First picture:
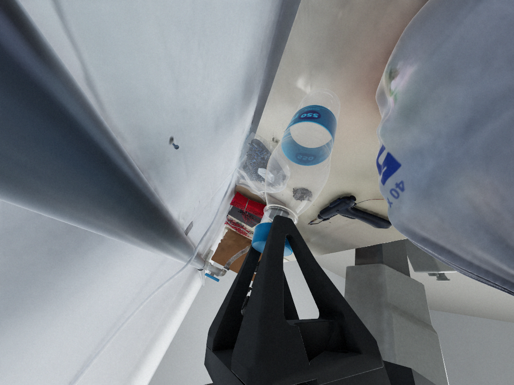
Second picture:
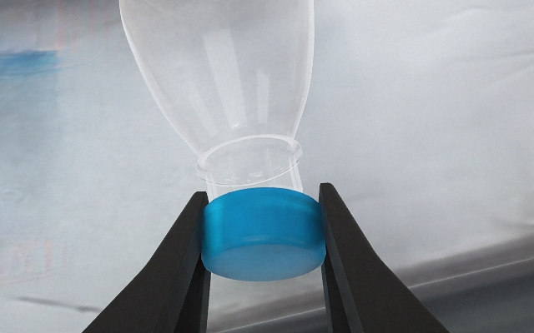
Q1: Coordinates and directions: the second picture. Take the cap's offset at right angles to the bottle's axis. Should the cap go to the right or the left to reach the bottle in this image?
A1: The left

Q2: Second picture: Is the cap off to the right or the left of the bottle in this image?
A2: The right

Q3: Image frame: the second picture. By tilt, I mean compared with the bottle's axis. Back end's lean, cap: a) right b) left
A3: b

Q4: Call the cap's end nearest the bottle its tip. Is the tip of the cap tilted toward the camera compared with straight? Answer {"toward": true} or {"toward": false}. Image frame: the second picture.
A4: {"toward": false}

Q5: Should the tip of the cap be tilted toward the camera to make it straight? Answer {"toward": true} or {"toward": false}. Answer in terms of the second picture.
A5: {"toward": true}

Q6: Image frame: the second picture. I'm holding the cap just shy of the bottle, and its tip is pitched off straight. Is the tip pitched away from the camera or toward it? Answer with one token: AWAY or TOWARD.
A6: AWAY
